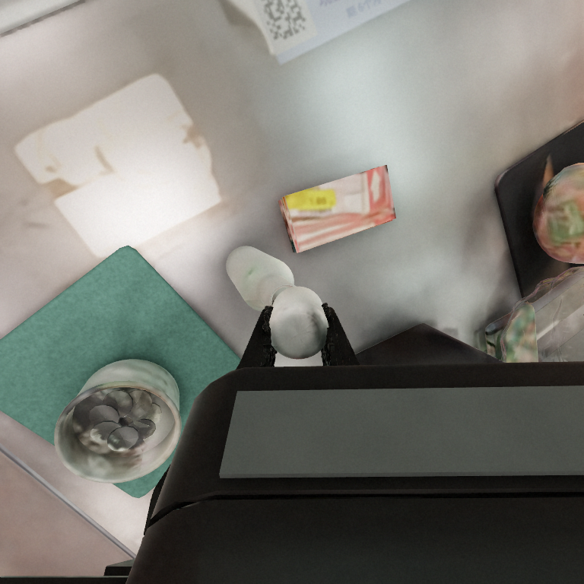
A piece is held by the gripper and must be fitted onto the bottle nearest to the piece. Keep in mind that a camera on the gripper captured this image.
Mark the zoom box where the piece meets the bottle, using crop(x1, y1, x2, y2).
crop(230, 250, 350, 370)
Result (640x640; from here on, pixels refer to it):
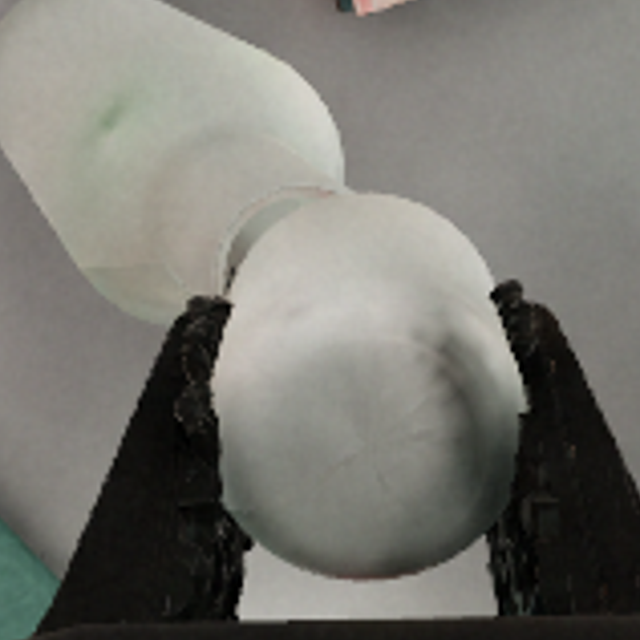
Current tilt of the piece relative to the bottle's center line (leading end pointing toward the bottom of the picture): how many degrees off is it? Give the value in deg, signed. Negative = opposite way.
-1
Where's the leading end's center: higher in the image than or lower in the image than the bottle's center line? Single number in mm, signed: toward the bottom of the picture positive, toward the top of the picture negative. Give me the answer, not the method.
-0.4
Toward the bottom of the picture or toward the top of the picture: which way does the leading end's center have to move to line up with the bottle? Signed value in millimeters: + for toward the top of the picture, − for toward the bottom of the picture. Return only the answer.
-0.4
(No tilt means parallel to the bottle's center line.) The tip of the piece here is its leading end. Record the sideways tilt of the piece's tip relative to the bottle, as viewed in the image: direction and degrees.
Right, 18°
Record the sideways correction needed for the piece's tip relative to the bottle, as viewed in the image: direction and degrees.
Left, 18°
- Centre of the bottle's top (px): [298, 271]
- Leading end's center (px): [363, 325]
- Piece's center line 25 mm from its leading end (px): [365, 435]
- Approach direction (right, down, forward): [-0.30, -0.22, 0.93]
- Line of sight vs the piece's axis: 18°
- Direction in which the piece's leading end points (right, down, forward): [0.01, -0.26, 0.97]
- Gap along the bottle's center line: 20.0 mm
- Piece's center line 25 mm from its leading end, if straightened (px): [473, 423]
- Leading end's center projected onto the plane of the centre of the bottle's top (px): [297, 267]
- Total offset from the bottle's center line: 0.4 mm
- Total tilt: 18°
